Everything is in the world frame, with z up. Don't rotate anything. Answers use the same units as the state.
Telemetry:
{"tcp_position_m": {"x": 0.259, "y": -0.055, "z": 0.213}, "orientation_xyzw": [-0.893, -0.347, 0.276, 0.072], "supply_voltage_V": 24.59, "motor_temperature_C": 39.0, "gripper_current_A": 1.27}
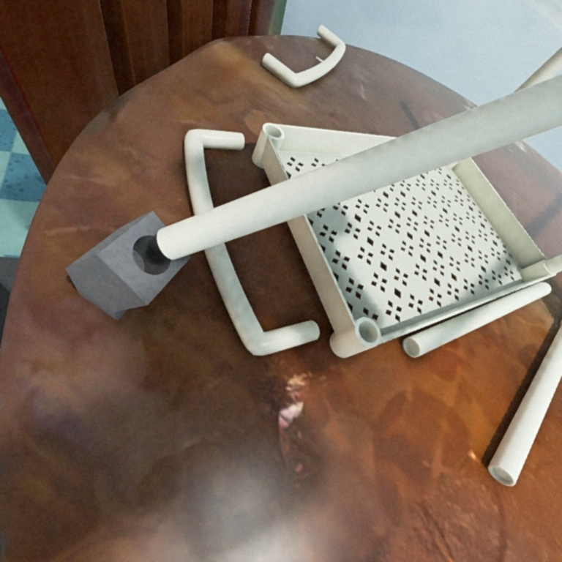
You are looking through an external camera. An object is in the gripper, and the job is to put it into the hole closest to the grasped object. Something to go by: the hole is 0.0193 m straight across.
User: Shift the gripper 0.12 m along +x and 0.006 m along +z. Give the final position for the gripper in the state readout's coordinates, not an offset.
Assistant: {"x": 0.379, "y": -0.055, "z": 0.219}
